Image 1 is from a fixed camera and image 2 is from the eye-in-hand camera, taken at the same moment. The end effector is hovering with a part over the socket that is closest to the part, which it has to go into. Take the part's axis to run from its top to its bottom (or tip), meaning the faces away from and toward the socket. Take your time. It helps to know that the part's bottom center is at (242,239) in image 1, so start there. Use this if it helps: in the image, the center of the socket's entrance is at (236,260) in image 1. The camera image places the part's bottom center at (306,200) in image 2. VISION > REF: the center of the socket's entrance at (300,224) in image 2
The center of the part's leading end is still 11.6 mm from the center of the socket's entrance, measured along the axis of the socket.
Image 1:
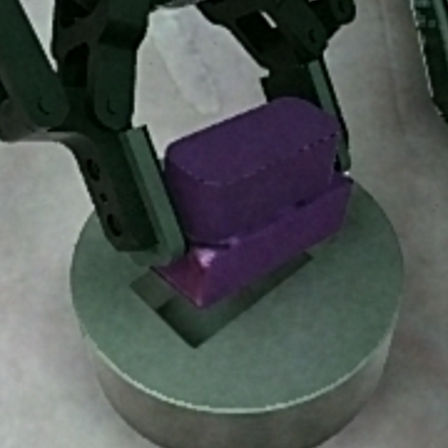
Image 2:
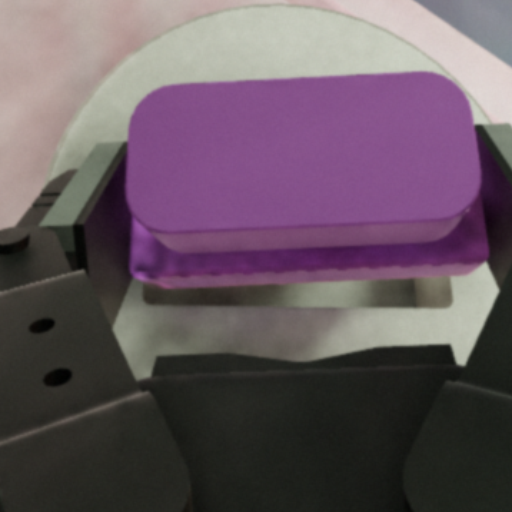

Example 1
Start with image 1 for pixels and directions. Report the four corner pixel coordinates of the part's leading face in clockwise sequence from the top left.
(131,253), (276,181), (344,227), (201,311)
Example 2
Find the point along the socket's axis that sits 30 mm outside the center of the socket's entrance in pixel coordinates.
(235,198)
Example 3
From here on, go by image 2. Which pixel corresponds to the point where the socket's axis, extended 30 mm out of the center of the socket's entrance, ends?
(333,182)
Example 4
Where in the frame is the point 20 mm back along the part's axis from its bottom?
(304,176)
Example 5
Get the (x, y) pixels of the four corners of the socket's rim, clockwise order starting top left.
(153,144), (435,156), (454,308), (141,305)
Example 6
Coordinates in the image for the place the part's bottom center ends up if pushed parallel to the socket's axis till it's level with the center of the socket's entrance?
(295,215)
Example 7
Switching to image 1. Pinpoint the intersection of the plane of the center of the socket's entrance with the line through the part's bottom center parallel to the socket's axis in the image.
(243,262)
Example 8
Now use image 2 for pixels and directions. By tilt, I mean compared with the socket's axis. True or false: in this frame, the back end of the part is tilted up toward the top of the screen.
False
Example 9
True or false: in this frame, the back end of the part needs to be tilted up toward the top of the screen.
True
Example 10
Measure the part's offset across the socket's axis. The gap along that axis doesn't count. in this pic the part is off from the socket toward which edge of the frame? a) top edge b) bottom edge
a
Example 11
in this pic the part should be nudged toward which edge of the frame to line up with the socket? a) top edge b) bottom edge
b
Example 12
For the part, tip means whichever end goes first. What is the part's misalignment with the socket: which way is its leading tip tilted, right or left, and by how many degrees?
Right, 13 degrees
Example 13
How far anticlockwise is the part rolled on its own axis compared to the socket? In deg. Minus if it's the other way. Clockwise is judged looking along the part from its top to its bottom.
+1
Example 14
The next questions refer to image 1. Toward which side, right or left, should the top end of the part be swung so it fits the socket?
left
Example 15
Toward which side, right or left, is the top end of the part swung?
right
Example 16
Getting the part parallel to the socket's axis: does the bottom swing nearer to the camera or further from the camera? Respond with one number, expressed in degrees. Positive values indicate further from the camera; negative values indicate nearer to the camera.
+12
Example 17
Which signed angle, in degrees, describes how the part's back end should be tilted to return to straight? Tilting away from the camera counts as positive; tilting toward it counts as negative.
-12°
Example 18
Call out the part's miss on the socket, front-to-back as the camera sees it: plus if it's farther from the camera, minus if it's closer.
-1 mm
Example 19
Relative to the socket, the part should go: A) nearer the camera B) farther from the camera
B
